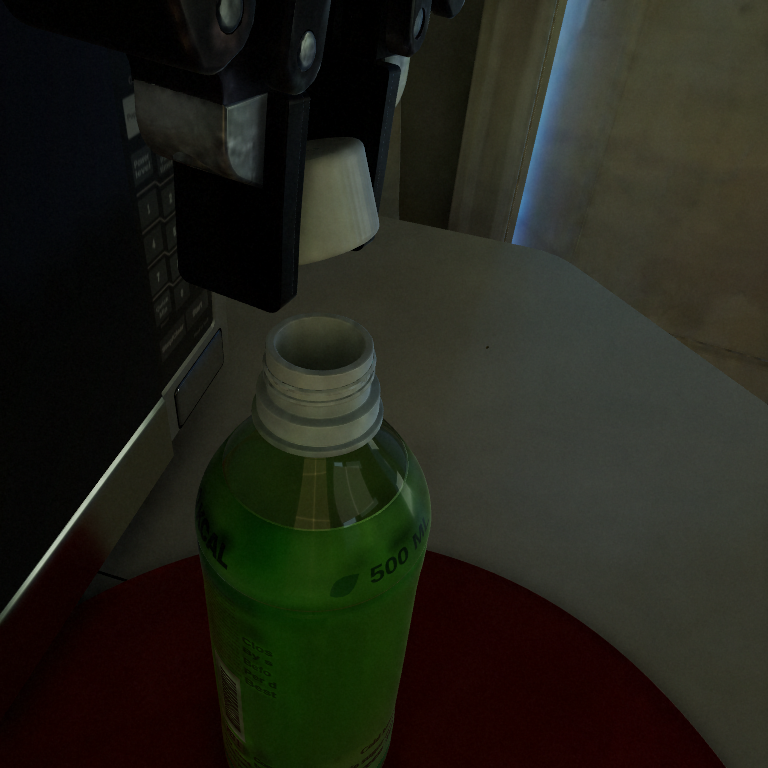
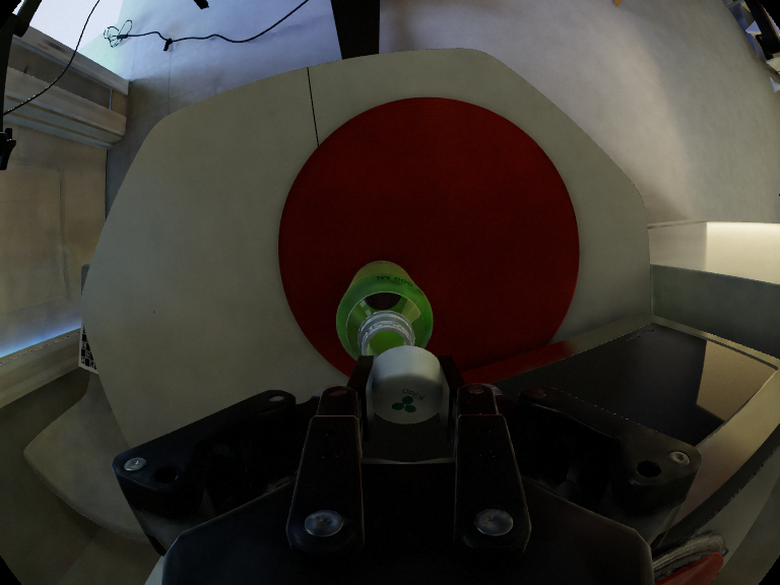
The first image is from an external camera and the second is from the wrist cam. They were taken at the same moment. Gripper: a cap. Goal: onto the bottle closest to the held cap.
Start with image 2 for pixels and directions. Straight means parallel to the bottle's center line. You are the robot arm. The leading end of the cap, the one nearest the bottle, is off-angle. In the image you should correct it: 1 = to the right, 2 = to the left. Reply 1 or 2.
2
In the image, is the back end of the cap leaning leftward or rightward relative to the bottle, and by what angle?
Leftward, 7°
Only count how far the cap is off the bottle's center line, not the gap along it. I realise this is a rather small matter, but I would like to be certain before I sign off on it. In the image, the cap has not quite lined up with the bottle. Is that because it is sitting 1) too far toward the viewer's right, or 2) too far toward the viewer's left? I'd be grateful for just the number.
1
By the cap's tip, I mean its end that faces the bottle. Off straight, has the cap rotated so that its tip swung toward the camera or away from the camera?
Toward the camera
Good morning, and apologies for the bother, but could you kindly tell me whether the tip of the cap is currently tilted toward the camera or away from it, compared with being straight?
Toward
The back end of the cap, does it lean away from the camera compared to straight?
Yes
